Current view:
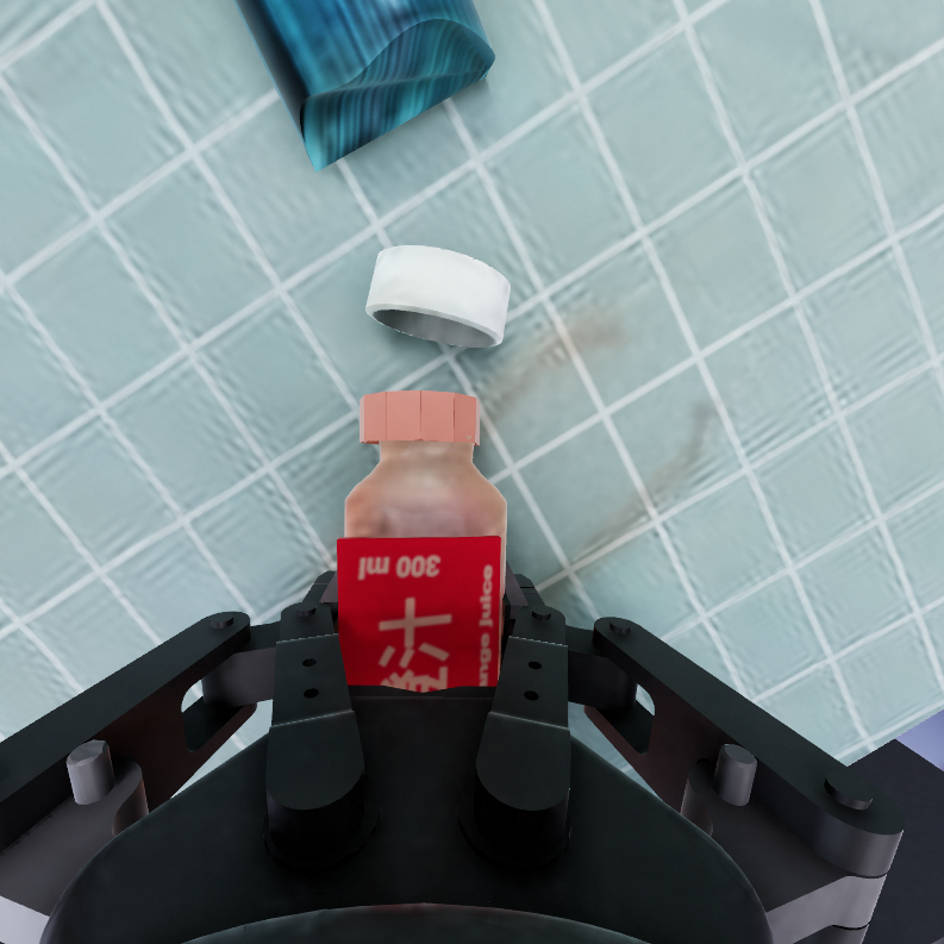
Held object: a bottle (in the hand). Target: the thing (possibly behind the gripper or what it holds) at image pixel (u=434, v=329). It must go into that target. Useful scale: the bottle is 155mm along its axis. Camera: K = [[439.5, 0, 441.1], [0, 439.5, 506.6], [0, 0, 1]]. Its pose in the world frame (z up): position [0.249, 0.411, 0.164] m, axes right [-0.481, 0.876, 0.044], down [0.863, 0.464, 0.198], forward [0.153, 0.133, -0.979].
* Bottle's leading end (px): [420, 400]
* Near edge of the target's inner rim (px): [437, 315]
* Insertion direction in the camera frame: [0.20, -0.96, -0.18]
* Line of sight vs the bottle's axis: 81.4°
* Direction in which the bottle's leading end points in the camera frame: [0.02, -1.00, -0.09]
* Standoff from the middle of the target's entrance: 21.8 mm
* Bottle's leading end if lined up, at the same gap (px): [420, 401]
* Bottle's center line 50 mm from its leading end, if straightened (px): [390, 556]
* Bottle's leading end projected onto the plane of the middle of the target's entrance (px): [434, 326]

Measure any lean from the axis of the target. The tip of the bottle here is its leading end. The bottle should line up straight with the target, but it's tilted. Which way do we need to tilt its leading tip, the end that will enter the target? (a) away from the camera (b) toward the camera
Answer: b

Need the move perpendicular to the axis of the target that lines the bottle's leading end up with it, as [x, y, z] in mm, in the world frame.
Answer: [0.0, 0.1, -5.0]

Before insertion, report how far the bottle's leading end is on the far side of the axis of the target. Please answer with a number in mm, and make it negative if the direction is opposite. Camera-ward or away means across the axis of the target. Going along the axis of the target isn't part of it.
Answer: -5.0

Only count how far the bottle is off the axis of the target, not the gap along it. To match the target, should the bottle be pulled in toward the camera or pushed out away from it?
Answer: Pushed out

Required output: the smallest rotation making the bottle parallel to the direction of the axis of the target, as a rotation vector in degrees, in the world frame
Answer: [-2, 6, -10]

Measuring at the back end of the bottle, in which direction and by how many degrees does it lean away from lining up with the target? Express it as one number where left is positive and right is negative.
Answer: -10.2°
